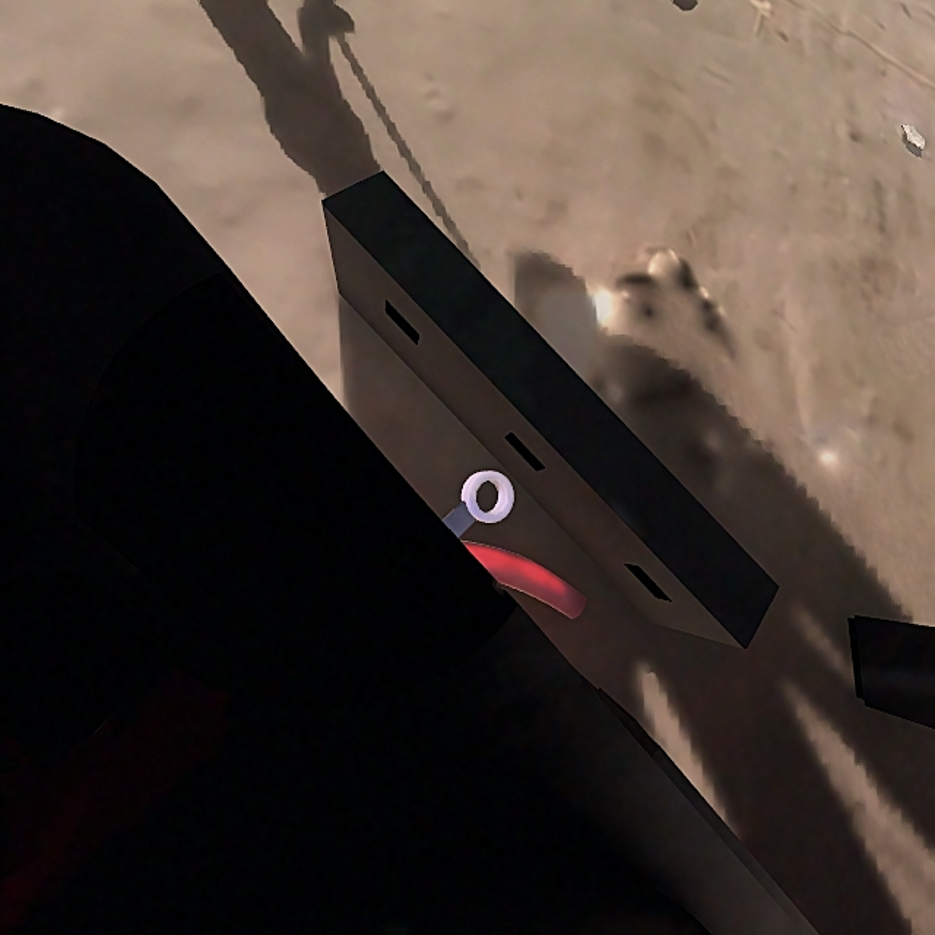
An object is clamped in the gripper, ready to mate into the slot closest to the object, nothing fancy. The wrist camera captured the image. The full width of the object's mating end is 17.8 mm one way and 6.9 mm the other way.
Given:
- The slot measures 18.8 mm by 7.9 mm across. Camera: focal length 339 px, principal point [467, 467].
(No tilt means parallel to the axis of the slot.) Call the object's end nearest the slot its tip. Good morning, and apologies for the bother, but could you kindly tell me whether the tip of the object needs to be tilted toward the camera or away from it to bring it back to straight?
Away
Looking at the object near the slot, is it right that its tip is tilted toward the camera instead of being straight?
Yes
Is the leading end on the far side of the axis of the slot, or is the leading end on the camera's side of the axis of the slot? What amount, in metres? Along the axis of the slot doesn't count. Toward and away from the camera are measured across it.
0.0027 m to the camera's side
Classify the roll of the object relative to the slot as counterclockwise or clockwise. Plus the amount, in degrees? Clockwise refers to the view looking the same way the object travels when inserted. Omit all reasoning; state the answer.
12.1 deg clockwise
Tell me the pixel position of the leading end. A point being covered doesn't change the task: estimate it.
[504, 479]
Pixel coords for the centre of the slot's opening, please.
[524, 452]
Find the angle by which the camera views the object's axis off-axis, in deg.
72.5
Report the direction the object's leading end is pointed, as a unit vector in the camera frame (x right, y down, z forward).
[0.71, -0.66, 0.25]
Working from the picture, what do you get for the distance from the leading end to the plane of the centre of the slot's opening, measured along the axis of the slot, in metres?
0.0144
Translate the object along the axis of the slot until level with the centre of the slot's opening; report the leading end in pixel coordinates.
[530, 453]
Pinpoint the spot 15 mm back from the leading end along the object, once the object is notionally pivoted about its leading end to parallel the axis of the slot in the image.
[476, 508]
